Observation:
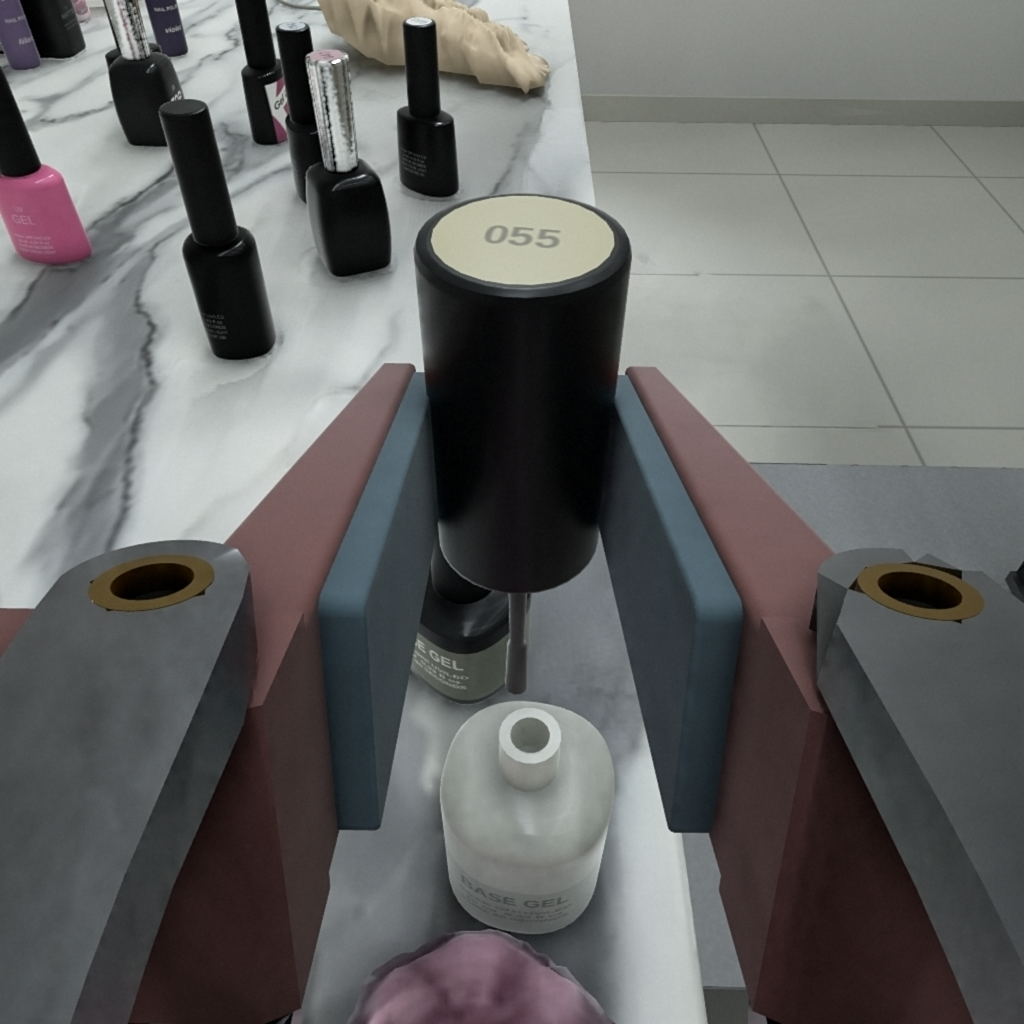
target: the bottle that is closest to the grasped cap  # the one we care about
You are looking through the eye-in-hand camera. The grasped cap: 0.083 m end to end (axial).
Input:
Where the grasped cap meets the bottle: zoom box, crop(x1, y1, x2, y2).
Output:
crop(400, 570, 620, 790)
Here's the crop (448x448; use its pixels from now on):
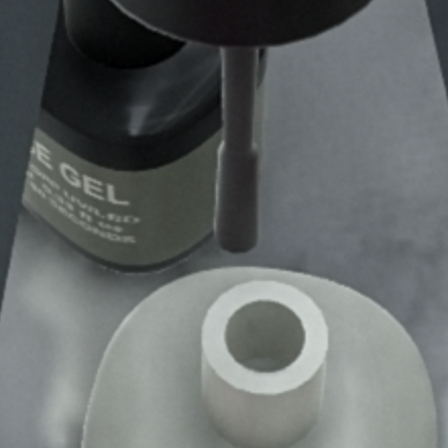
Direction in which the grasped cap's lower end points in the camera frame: [0.00, 0.70, 0.71]
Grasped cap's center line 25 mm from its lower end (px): [239, 48]
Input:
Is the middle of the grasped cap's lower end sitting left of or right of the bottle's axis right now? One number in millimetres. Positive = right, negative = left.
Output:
-3
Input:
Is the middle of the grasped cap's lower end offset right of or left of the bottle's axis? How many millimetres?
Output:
Left, 3 mm
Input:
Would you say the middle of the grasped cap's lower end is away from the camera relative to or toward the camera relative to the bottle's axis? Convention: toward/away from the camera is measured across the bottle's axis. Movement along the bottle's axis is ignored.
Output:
Away
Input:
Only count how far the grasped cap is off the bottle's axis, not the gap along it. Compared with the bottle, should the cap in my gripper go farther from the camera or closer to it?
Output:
It should go closer to the camera.
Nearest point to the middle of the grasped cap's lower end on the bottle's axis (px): [268, 267]
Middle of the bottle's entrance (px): [265, 335]
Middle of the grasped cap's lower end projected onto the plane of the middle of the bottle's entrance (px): [235, 302]
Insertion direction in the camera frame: [-0.01, 0.70, 0.71]
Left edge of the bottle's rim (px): [224, 334]
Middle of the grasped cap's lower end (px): [237, 233]
